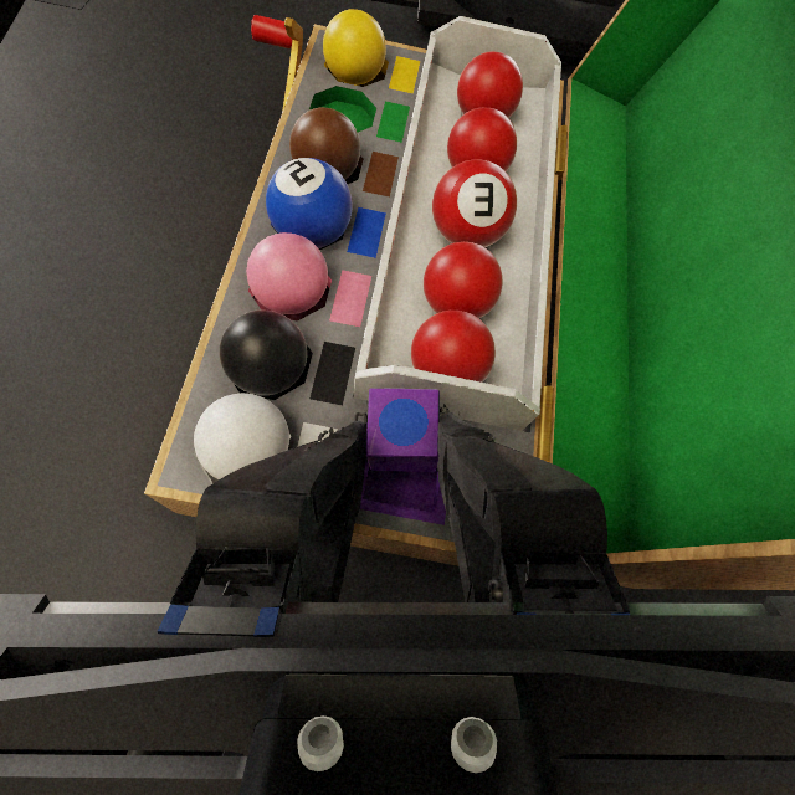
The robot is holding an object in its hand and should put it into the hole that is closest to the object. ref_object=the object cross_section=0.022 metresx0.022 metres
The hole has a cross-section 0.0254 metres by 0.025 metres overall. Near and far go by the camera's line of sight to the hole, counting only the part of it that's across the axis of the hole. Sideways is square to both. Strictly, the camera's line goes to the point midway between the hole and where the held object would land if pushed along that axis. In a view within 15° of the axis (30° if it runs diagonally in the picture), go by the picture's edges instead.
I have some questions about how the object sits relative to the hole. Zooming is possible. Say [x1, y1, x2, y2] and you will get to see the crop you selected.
[270, 310, 500, 540]
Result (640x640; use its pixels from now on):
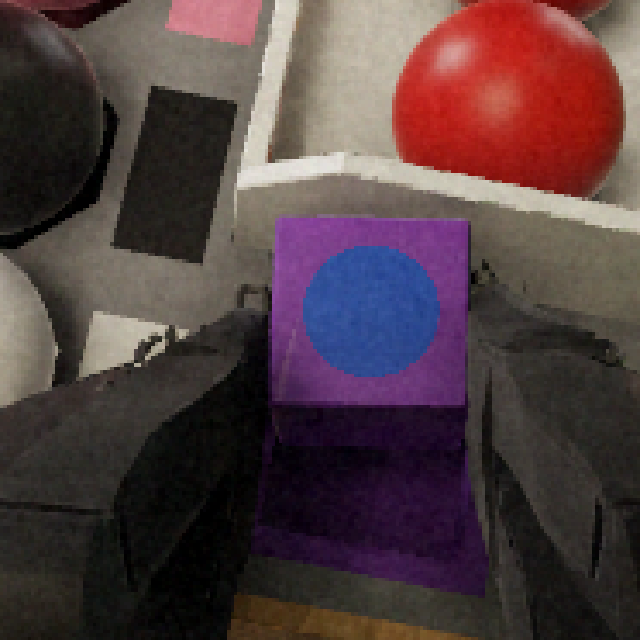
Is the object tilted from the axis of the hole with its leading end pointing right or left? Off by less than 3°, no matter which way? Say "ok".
Right
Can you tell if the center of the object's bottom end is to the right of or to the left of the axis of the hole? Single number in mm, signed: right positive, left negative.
-4.6
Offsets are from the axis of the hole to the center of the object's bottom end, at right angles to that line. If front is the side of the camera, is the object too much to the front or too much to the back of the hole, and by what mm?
Too much to the back, 8.3 mm.
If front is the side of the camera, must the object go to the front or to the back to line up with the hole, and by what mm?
To the front, 8.3 mm.
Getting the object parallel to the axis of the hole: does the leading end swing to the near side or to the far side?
Near side
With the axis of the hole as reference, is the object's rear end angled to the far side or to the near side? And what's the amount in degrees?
Near side, 6°
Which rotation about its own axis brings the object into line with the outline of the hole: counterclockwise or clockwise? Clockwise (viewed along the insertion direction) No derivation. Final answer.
Clockwise
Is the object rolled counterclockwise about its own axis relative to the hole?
Yes
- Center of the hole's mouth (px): (375, 445)
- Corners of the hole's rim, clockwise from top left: (295, 330), (488, 372), (458, 565), (254, 522)
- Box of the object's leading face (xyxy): [280, 273, 461, 451]
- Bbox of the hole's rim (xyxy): [254, 330, 488, 565]
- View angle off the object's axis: 14°
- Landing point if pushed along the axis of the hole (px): (367, 371)
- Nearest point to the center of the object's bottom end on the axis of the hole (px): (380, 435)
